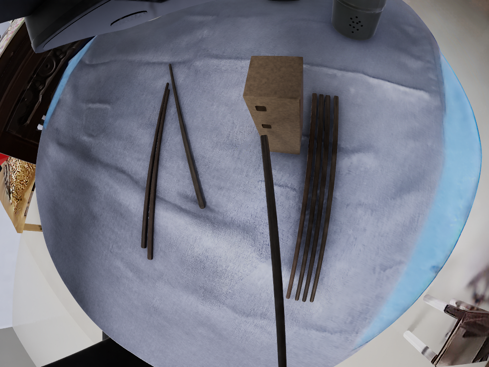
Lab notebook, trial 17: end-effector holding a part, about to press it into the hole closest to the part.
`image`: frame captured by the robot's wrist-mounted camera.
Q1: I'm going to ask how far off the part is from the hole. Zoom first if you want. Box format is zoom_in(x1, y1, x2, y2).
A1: zoom_in(210, 100, 310, 200)
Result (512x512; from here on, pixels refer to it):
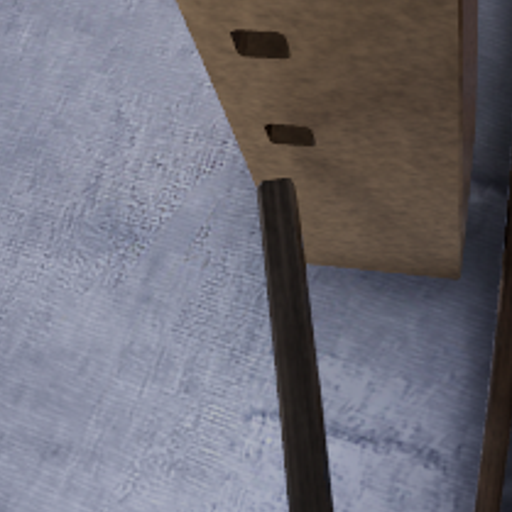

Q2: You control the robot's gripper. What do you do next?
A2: Swing the part's rear end 12° left and 17° to the far side, pivoting on its leading end. Shift the part 1.1 mm right and 8.1 mm to the far side. Then push it straight in.

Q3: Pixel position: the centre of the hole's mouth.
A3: (290, 135)

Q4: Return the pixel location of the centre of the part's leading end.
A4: (276, 185)

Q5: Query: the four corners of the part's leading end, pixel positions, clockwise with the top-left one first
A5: (256, 177), (291, 172), (295, 193), (261, 198)

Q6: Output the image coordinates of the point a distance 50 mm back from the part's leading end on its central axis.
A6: (306, 462)

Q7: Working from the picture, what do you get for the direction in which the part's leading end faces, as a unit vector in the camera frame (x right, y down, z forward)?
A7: [-0.04, -0.89, 0.45]

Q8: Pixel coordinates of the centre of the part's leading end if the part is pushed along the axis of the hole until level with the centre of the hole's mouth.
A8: (287, 114)

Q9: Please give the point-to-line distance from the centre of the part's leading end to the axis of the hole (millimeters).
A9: 8.2 mm
